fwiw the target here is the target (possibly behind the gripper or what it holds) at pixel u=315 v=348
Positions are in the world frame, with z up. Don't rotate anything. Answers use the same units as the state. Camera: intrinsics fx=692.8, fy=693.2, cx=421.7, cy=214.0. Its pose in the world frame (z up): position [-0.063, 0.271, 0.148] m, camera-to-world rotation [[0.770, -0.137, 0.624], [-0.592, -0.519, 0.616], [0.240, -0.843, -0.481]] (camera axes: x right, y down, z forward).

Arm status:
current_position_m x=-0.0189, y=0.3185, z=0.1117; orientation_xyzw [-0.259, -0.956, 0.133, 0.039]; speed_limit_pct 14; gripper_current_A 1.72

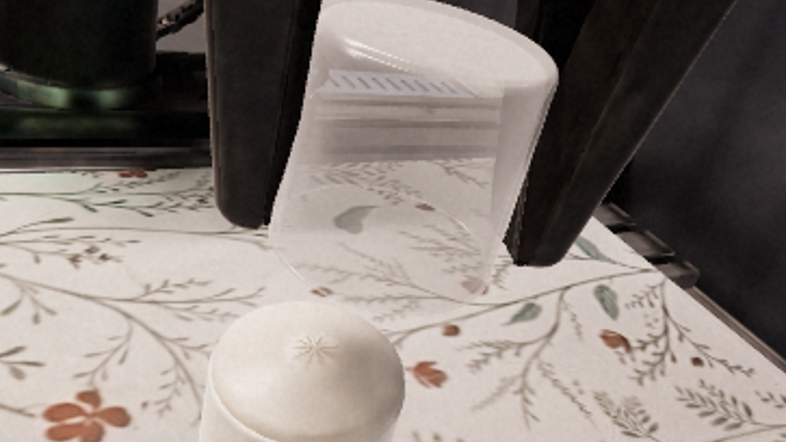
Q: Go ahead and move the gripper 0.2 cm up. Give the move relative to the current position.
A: x=0.0000, y=0.0000, z=0.0020
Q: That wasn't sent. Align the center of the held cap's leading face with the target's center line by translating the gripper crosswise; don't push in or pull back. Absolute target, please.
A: x=-0.0262, y=0.3171, z=0.1117
